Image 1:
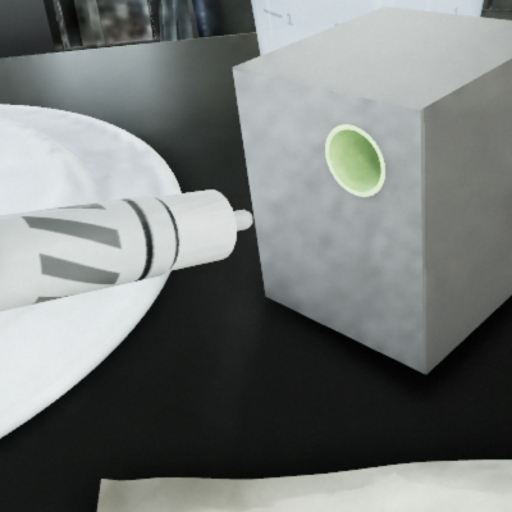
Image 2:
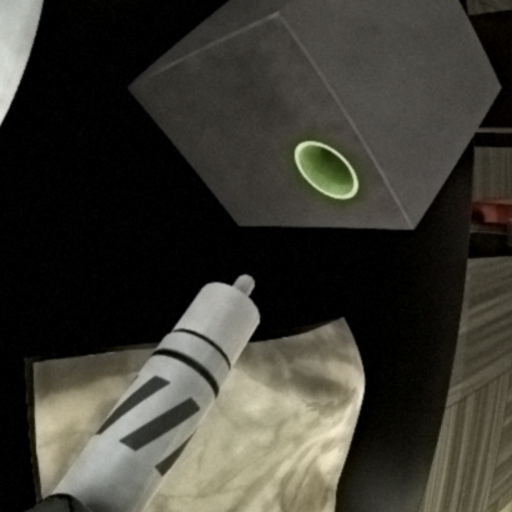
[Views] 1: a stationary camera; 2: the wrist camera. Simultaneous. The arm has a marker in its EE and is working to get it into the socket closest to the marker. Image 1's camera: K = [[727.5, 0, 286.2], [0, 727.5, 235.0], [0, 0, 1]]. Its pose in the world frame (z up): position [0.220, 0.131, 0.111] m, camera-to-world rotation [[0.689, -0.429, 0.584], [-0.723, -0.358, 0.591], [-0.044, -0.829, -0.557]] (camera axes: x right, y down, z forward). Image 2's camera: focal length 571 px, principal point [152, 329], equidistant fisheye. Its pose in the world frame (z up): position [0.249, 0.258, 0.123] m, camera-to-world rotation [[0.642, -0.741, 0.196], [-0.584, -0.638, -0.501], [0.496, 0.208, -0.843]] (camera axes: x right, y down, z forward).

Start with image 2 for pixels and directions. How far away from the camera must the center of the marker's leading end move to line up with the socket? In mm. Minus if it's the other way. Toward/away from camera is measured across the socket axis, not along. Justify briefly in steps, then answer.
Image 2: leading end at [249, 277], socket at [325, 170]
Image 1: leading end at [250, 218], socket at [354, 161]
Let g be the gap along the axis, d the offset away from image 2's camera, and s the offset to the right in image 2
s ≈ 1.6 mm
In image 2 it looks 22.4 mm out along the axis: 0.82 g + 0.57 d = 22.4
In image 1 it looks -0.4 mm across the axis (down is positive): 0.99 d + 0.1 s = -0.4
Solving: g = 27.7 mm, d = -0.6 mm
Final answer: 0.6
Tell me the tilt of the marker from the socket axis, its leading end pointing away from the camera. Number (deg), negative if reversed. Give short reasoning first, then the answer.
If it were straight, the marker would be seen about 68° from end-on
It's seen about 53° from end-on
Its back end leans 68 - 53 = 15° closer to the camera, so its leading end points farther from the camera
Final answer: 15
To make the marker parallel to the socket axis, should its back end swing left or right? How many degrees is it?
left, 5°
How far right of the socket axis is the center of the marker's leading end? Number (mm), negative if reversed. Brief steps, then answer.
Leading end at [249, 277], socket at [325, 170]
Gap along the axis ≈ 27.6 mm
Pushed straight in, it lands at [333, 174]
Its miss has a component of 8.3 px right
Scale that way ≈ 5.25 px/mm
Offset = 8.3 / 5.25 = 1.6 mm
Final answer: 1.6
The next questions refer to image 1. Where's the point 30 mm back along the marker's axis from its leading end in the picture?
[80, 249]
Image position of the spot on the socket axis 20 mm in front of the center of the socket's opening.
[279, 204]
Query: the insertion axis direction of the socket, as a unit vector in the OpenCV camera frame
[0.69, -0.43, 0.58]
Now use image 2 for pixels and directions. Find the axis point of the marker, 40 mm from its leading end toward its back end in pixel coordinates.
[120, 470]
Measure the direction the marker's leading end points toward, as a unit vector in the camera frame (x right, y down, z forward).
[0.53, -0.71, 0.46]
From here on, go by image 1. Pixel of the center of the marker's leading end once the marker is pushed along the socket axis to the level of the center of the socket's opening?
[358, 156]
